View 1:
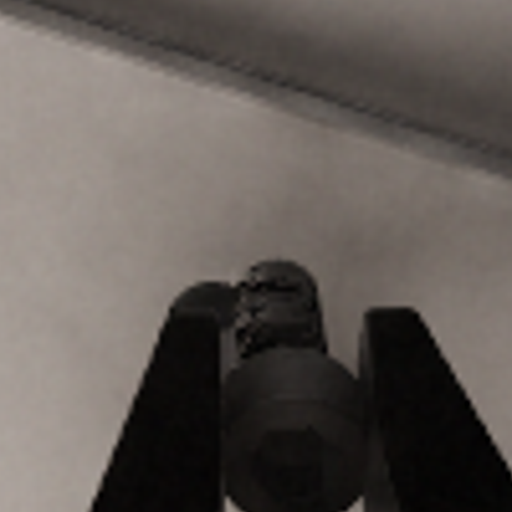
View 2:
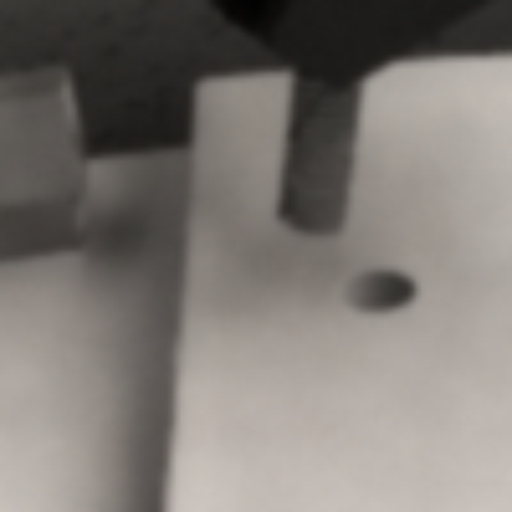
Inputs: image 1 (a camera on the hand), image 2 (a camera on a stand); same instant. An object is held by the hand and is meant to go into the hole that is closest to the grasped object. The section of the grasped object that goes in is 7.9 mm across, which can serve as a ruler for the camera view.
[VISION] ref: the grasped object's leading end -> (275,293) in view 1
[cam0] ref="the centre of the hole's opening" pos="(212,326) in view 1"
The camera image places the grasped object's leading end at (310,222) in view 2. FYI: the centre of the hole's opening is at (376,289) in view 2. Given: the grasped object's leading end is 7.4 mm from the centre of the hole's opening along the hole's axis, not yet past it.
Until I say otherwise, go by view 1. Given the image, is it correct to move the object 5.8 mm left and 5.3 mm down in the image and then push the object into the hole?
No. Tilt the object's tail end 13° up in the image, pivoting on its leading end. Then make that move, and push it straight in.
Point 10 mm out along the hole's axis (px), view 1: (212,356)
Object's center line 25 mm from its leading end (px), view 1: (292,442)
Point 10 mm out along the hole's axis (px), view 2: (371,212)
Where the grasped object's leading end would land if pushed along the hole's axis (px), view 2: (316,277)
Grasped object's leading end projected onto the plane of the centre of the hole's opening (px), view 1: (272,274)
